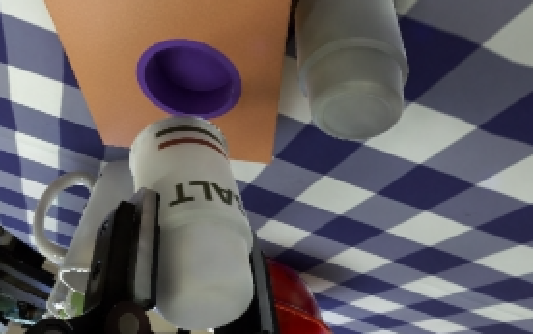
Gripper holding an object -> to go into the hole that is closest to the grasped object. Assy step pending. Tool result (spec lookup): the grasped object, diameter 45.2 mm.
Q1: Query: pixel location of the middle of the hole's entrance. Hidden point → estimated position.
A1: [187, 83]
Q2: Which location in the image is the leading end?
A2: [178, 155]
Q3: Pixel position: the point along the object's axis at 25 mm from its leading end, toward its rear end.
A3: [186, 194]
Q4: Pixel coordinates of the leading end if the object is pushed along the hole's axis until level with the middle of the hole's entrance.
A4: [195, 98]
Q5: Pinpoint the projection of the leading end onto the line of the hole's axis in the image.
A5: [169, 141]
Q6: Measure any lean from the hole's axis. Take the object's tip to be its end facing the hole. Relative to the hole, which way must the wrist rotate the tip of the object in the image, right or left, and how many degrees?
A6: Right, 16 degrees
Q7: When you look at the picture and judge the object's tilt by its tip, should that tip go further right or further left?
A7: The tip should go further right.
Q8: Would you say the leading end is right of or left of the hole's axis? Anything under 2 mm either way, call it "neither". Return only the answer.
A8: right
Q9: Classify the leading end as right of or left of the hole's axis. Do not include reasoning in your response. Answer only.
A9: right
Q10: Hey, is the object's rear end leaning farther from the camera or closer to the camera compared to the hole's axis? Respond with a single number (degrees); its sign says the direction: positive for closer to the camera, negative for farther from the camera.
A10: +20
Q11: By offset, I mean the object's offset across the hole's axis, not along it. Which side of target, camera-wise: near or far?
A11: Far.
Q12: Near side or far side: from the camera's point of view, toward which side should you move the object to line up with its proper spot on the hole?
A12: Near side
